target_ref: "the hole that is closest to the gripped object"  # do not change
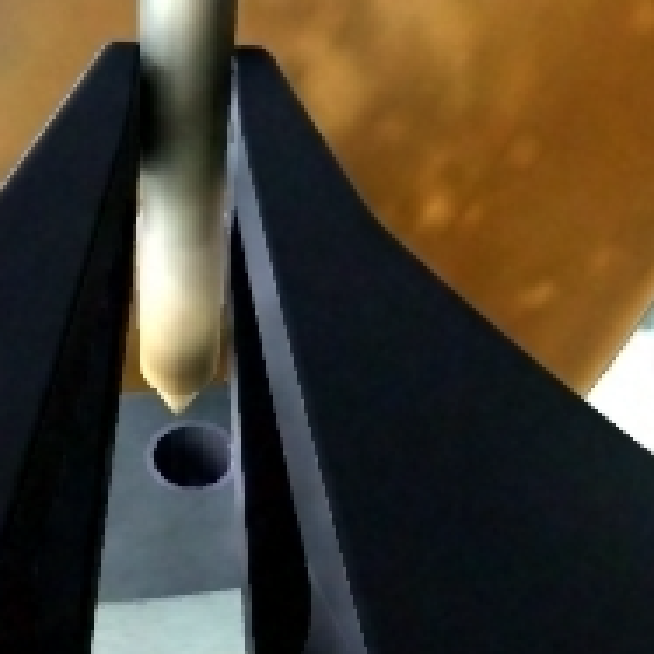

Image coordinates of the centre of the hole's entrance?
(192, 456)
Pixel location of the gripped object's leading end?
(177, 411)
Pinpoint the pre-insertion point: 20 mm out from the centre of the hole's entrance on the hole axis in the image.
(193, 389)
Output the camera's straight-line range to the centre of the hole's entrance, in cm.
16.2 cm
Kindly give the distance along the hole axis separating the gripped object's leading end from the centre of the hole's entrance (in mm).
2.5
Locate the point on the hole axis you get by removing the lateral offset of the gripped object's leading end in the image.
(192, 448)
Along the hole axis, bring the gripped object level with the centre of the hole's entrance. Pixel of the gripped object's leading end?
(177, 419)
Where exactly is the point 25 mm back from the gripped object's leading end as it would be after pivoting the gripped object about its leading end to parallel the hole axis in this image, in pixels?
(177, 318)
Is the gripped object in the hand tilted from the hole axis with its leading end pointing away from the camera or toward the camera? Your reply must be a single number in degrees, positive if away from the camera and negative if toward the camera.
0
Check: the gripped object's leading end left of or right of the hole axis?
Left
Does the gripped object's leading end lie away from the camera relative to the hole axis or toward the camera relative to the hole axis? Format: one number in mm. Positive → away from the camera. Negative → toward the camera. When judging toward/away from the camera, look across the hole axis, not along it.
+6.2
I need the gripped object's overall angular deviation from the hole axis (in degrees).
1
